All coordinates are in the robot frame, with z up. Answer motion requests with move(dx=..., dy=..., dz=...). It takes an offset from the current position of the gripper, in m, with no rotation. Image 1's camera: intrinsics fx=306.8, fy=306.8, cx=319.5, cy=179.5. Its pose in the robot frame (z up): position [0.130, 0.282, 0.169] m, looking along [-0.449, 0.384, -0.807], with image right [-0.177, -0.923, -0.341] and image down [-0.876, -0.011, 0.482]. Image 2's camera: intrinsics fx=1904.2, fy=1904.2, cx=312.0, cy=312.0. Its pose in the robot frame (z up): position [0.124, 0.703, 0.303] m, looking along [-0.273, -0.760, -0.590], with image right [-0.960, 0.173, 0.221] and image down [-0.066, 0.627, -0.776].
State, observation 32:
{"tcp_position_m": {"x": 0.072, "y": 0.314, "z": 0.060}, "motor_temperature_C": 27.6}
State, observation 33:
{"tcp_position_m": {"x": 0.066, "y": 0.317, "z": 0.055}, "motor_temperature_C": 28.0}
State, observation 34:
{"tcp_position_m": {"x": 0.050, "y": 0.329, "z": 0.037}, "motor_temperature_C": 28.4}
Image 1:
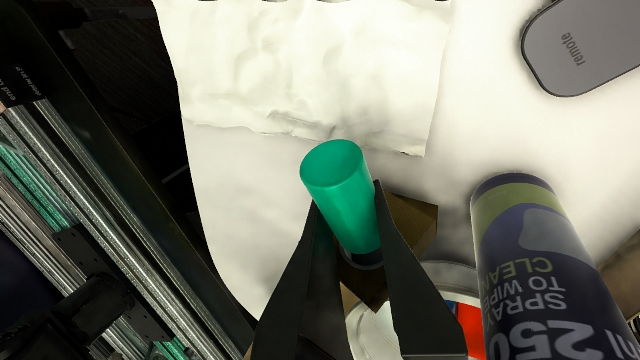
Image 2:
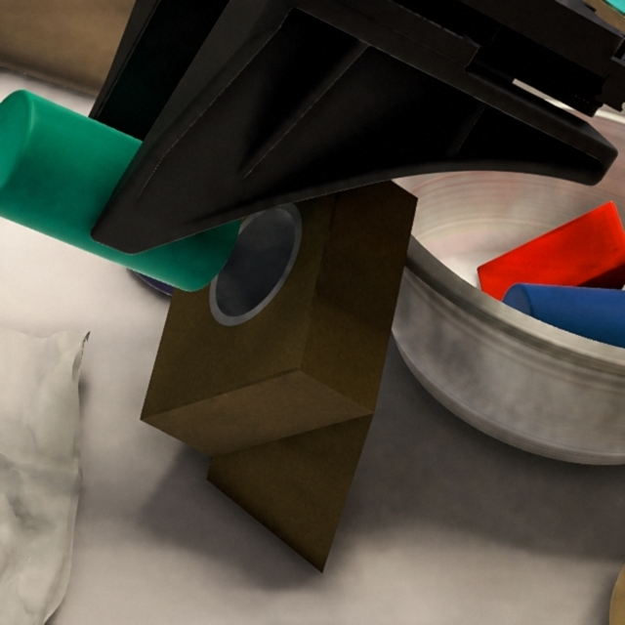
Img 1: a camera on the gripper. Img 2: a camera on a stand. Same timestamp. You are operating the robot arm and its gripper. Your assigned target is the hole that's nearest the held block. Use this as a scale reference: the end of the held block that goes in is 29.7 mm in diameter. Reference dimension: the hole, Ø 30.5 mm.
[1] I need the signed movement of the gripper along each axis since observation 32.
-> {"x": -0.022, "y": 0.015, "z": -0.023}

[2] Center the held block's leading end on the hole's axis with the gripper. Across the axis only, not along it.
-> move(dx=0.000, dy=0.000, dz=0.000)

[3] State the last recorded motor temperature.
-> 28.4 C
